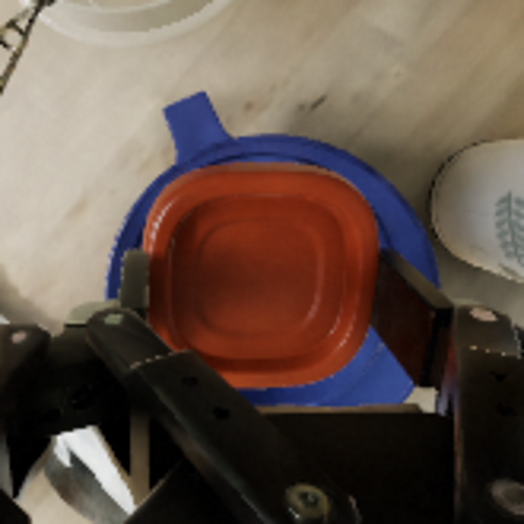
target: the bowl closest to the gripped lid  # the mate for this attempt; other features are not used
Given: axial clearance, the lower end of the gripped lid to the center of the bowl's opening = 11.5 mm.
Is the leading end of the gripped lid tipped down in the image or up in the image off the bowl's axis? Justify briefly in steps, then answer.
Leading end at [256, 274]
10 mm back along its center line: [262, 288]
If it were straight, that would be at [259, 281]
The difference has a component of 7.3 px down in the image
At about 3.57 px/mm, that's 7.3 / 3.57 = 2.0 mm
Its rear end leans asin(2.0 / 10) = 12° that way, so its leading end points up in the image
Final answer: up
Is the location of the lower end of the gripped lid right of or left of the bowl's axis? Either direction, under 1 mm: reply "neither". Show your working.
Leading end at [256, 274], bowl at [268, 301]
Gap along the axis ≈ 11.5 mm
Pushed straight in, it lands at [252, 267]
Its miss has a component of 15.7 px left
Scale that way ≈ 3.2 px/mm
Offset = 15.7 / 3.2 = 4.9 mm
Final answer: left
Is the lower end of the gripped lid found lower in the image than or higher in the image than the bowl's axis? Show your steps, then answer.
Leading end at [256, 274], bowl at [268, 301]
Gap along the axis ≈ 11.5 mm
Pushed straight in, it lands at [252, 267]
Its miss has a component of 33.7 px up in the image
Scale that way ≈ 3.13 px/mm
Offset = 33.7 / 3.13 = 10.8 mm
Final answer: higher
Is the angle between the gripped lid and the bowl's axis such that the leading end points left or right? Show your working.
Leading end at [256, 274]
10 mm back along its center line: [262, 288]
If it were straight, that would be at [259, 281]
The difference has a component of 3.9 px right
At about 3.65 px/mm, that's 3.9 / 3.65 = 1.1 mm
Its rear end leans asin(1.1 / 10) = 6° that way, so its leading end points left
Final answer: left
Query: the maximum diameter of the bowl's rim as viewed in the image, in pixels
324 px
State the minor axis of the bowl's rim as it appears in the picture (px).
312 px
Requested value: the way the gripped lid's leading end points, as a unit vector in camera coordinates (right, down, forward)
[-0.02, -0.26, 0.97]
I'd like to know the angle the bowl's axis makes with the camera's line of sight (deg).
15 deg
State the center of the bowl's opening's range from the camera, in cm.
18.2 cm
